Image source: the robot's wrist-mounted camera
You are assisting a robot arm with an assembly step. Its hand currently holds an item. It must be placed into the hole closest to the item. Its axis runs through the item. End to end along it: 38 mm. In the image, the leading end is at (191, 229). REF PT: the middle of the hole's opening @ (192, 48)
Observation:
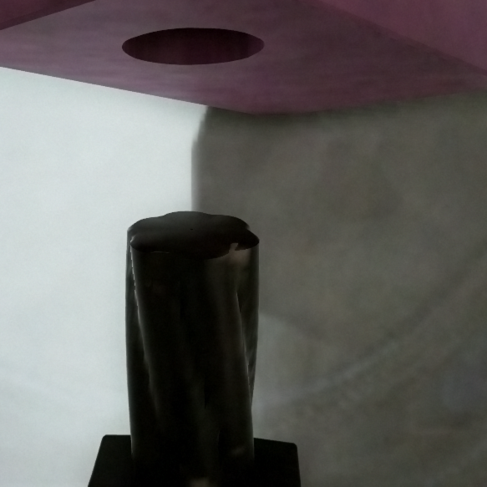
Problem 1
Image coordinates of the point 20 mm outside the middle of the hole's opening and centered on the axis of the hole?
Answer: (193, 220)

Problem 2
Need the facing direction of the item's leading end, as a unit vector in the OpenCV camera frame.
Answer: [-0.01, -0.97, -0.22]

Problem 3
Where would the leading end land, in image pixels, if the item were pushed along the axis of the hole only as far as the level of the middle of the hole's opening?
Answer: (190, 43)

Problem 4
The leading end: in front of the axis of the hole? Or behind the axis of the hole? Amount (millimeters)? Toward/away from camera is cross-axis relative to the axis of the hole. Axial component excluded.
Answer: In front, 2.2 mm

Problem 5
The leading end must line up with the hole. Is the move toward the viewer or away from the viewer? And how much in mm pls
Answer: Away, 2.2 mm

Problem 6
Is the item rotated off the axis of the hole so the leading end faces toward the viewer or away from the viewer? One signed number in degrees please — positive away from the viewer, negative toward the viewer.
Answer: -18

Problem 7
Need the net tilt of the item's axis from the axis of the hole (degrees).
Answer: 18°
